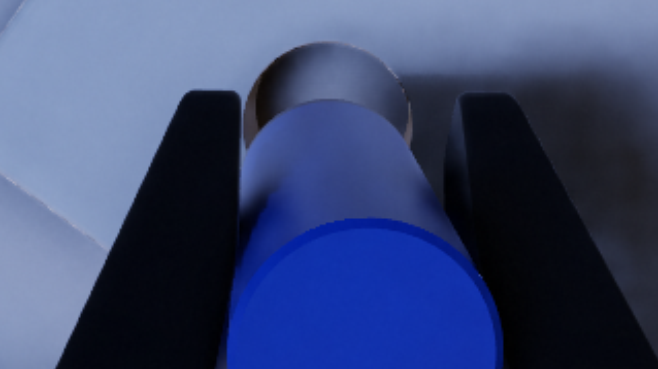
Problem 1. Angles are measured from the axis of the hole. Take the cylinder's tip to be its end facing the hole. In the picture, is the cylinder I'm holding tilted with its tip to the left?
Yes

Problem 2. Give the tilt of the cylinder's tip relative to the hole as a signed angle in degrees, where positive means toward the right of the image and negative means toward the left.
-5°

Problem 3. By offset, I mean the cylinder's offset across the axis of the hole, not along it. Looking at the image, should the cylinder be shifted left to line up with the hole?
Yes

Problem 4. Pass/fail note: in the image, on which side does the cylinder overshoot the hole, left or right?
Right

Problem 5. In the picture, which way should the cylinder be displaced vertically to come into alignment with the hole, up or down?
Up
